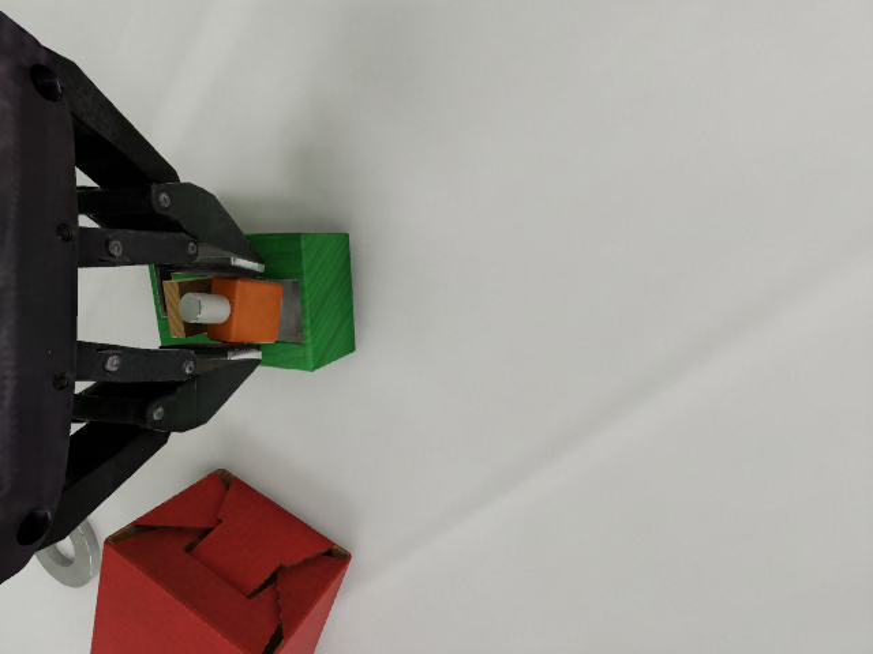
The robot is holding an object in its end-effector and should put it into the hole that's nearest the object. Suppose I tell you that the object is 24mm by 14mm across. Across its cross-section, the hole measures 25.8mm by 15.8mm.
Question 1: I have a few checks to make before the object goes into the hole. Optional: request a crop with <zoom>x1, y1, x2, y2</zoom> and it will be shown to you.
<zoom>150, 210, 340, 400</zoom>
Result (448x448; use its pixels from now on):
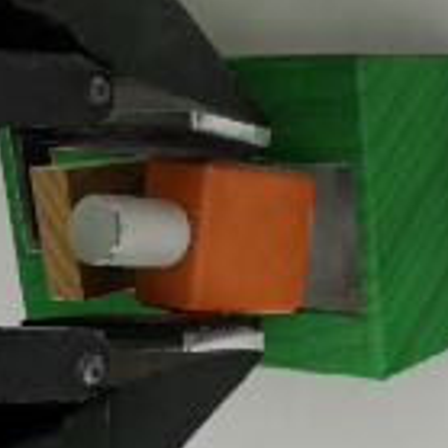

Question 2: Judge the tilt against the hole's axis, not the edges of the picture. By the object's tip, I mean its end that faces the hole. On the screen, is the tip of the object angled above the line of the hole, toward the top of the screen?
No

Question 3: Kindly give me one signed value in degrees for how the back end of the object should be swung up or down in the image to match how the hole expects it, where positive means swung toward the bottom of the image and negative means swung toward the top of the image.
+12°

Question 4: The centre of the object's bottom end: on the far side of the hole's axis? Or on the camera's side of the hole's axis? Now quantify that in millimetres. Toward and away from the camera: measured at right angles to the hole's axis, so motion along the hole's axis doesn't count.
Far side, 3.6 mm

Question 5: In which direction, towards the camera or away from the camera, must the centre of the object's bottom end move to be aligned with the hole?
Towards

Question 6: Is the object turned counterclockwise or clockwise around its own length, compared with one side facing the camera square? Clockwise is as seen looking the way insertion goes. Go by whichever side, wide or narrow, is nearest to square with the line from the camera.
Clockwise

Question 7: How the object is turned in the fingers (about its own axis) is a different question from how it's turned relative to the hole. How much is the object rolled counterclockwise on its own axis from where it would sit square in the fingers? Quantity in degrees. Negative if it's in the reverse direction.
-6

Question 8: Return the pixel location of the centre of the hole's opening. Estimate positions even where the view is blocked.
(316, 238)

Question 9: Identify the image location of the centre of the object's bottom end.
(282, 238)

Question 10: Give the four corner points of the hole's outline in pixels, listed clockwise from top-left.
(270, 161), (348, 163), (361, 315), (285, 308)

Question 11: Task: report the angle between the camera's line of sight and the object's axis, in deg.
43°

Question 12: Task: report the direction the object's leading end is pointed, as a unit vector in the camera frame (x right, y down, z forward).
[0.36, 0.00, 0.93]

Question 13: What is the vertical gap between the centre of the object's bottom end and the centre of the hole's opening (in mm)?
3.8 mm

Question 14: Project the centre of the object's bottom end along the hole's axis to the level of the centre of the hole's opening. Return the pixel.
(298, 235)

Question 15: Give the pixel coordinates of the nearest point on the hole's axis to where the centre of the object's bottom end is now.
(300, 242)
